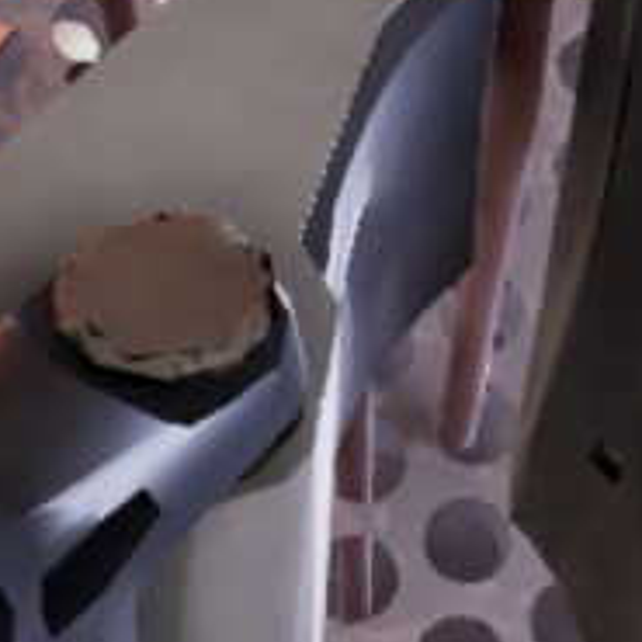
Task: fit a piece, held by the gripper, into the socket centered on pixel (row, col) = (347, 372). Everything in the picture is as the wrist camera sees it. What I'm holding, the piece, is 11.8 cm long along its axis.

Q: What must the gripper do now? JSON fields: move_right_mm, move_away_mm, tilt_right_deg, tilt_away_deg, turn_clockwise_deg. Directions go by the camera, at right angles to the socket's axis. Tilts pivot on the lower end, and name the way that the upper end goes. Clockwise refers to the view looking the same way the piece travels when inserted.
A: {"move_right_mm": -7.9, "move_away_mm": 9.1, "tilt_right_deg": -1, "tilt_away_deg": 7, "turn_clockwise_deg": 0}

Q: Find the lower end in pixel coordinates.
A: (456, 433)

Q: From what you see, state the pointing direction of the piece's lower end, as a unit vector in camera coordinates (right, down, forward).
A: [-0.04, 0.30, 0.95]

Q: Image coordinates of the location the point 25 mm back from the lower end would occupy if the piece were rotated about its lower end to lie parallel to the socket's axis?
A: (465, 330)

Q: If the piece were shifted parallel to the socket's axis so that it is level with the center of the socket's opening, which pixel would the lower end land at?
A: (455, 445)

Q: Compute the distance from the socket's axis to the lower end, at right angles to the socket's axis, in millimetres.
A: 12.1
